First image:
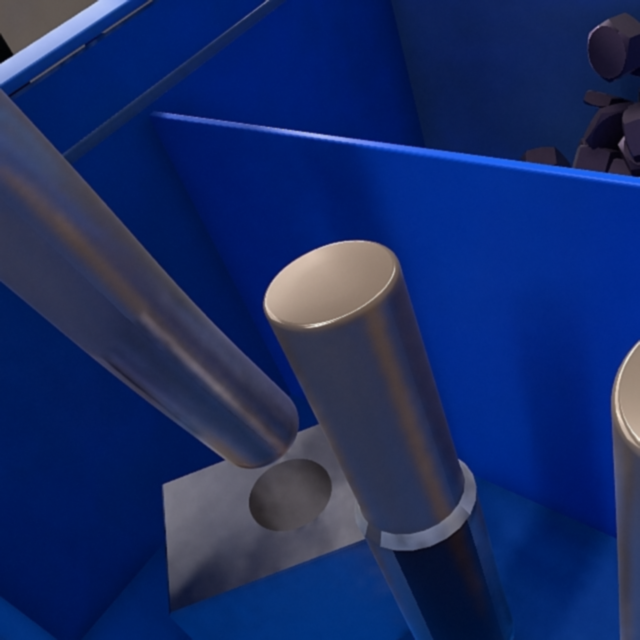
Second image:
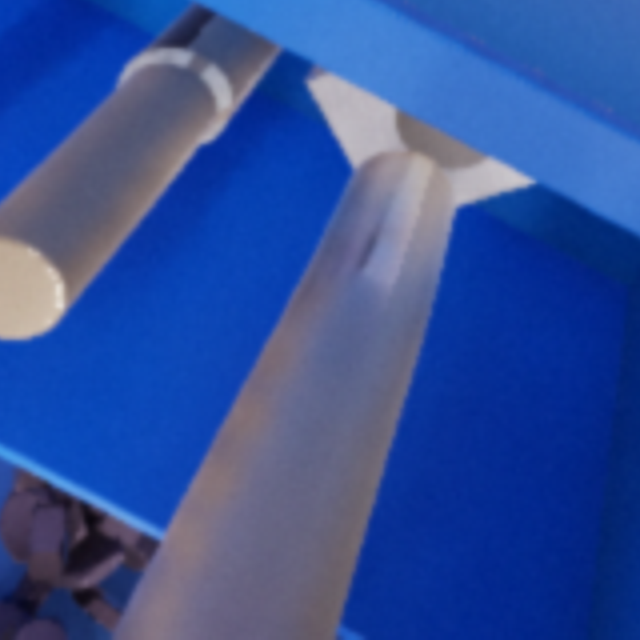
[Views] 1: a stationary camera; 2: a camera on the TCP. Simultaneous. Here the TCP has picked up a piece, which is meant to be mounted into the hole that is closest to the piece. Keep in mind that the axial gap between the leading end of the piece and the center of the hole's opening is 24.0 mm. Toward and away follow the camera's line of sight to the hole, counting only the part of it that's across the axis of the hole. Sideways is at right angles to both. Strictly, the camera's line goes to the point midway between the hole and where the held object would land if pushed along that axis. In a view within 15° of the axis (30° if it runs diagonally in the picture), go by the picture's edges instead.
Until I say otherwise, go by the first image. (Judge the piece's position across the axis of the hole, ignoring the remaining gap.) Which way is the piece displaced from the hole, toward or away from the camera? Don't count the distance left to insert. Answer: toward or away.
toward
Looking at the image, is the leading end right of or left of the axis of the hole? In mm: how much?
right, 1.7 mm
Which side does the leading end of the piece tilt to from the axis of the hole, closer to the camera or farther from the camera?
farther
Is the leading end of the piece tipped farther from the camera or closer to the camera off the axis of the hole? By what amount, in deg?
farther, 4 degrees
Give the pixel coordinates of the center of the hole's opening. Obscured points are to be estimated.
(289, 493)
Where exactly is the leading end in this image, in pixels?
(262, 433)
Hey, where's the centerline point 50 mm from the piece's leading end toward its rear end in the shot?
(113, 294)
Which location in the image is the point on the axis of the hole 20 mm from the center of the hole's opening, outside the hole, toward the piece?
(259, 443)
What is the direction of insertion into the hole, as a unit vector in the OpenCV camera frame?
[0.30, 0.70, 0.65]
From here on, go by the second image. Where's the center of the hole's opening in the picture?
(447, 126)
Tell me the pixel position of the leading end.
(402, 194)
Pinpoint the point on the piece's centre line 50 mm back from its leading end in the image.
(339, 354)
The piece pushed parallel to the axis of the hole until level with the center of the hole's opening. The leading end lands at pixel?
(435, 124)
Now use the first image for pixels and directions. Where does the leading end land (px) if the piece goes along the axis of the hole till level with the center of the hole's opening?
(299, 494)
